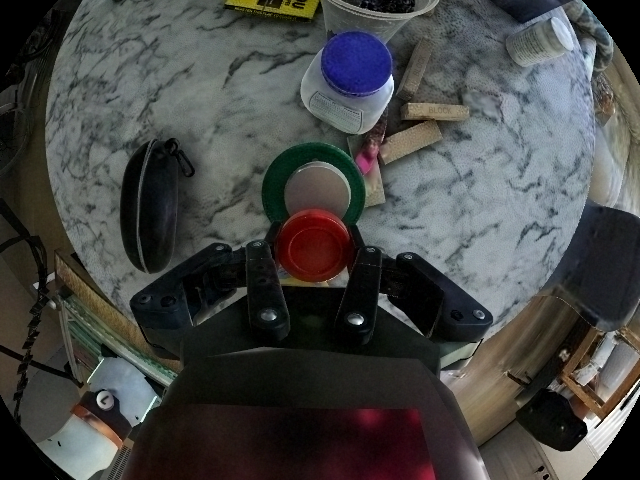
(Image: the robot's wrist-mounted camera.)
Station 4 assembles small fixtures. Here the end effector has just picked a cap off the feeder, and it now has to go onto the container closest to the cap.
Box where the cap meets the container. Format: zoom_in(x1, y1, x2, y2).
zoom_in(200, 110, 430, 340)
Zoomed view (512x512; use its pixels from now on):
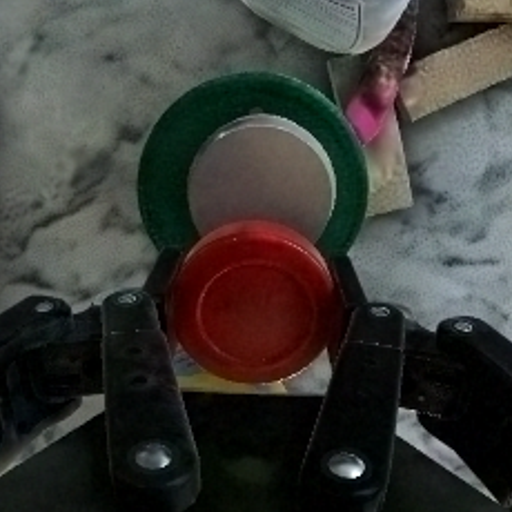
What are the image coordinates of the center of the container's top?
(260, 198)
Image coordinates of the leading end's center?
(254, 294)
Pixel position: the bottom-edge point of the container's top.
(260, 268)
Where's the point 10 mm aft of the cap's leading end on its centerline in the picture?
(253, 309)
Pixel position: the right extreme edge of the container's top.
(333, 198)
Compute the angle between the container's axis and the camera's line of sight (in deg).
9
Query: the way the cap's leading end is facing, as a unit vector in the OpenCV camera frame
[0.00, -0.39, 0.92]
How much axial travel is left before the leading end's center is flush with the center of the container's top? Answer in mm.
Hard to tell from nearly end-on: probably 0 to 12 mm. A side view would settle it.
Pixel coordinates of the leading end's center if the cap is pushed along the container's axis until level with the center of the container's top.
(254, 292)
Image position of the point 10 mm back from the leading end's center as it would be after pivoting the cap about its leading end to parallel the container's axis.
(253, 307)
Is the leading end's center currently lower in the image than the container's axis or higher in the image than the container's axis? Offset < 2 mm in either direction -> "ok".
Lower
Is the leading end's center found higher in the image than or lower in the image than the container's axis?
Lower
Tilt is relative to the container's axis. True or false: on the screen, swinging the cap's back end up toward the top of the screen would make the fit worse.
False
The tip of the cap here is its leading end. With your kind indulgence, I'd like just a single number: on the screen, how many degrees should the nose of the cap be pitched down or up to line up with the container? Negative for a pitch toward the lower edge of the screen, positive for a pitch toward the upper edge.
-5°
